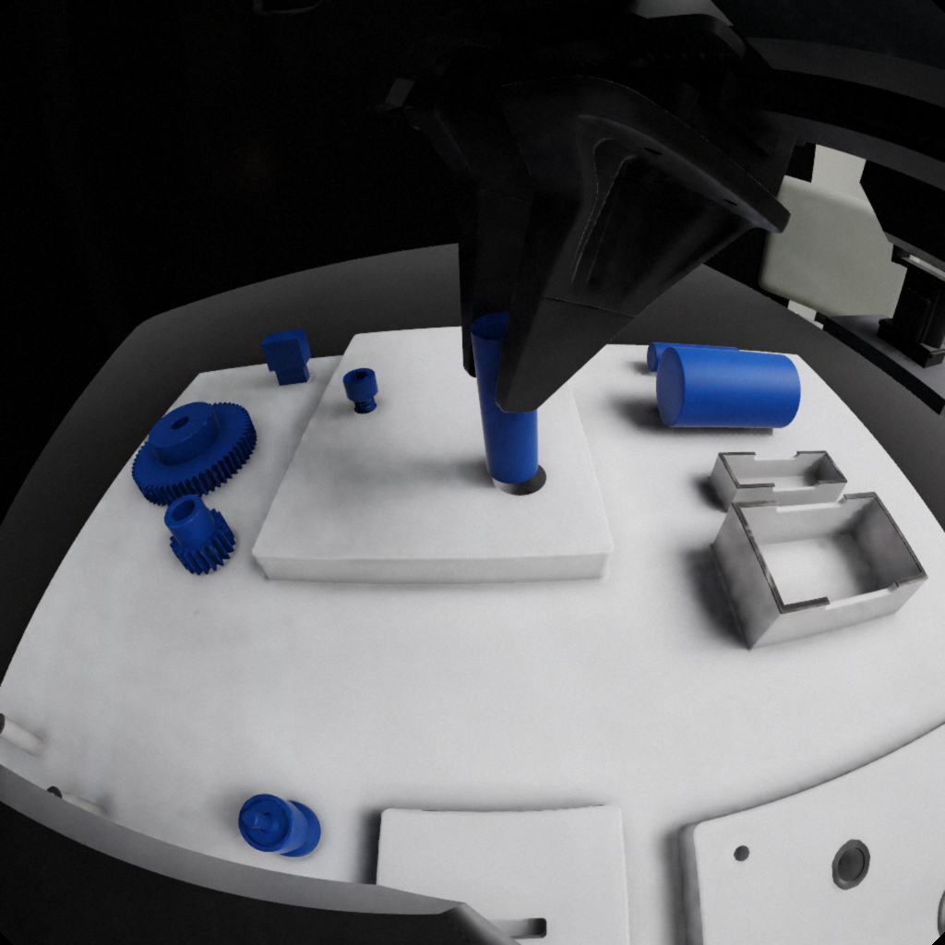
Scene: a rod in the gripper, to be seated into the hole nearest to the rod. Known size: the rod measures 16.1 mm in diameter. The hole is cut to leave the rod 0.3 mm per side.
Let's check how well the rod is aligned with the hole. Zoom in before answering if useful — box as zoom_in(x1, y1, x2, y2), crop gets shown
zoom_in(400, 310, 640, 550)
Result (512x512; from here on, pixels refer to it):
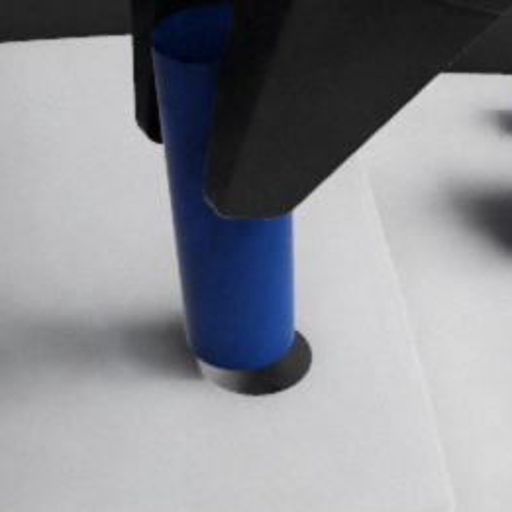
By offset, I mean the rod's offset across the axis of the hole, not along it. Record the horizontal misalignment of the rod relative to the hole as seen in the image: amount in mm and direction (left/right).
2.1 mm left
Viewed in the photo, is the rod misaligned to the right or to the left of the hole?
Left
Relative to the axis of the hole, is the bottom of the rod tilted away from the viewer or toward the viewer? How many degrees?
2.6° away
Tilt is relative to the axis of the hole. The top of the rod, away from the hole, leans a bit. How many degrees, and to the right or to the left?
2.9° to the left
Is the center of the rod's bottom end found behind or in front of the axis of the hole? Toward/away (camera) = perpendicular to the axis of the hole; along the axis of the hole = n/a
behind
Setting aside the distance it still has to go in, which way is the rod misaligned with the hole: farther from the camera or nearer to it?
Farther
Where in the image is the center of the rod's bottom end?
(240, 333)
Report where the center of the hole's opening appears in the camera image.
(254, 354)
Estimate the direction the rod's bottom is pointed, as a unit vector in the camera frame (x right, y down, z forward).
[0.11, 0.71, 0.69]
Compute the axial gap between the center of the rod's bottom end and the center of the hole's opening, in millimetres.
2.3
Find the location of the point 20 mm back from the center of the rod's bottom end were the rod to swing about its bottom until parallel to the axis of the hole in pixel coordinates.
(240, 221)
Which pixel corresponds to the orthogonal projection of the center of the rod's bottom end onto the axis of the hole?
(254, 342)
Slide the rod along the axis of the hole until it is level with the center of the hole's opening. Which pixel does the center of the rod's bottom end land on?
(240, 345)
